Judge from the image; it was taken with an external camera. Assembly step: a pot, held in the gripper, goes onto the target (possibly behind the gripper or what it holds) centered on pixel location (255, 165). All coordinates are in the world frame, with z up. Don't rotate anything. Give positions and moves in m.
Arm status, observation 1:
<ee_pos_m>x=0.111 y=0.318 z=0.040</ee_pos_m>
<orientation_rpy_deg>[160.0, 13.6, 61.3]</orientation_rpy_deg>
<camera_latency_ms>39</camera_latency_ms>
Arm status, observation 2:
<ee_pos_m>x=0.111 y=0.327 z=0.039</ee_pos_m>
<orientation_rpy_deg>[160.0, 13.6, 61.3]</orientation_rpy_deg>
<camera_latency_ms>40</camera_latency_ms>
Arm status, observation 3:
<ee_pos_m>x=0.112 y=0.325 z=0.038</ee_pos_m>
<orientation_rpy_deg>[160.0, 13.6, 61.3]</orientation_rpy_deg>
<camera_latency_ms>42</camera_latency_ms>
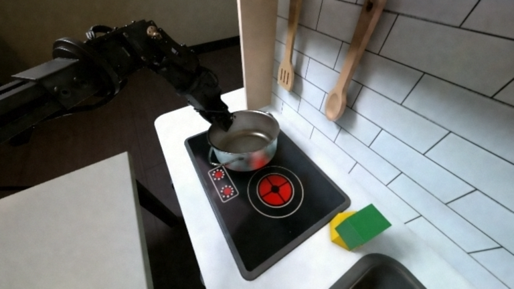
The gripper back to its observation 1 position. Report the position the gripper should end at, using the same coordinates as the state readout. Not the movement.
x=0.111 y=0.318 z=0.040
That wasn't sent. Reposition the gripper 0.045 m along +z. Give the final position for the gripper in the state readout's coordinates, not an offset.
x=0.112 y=0.325 z=0.083
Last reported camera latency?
42 ms
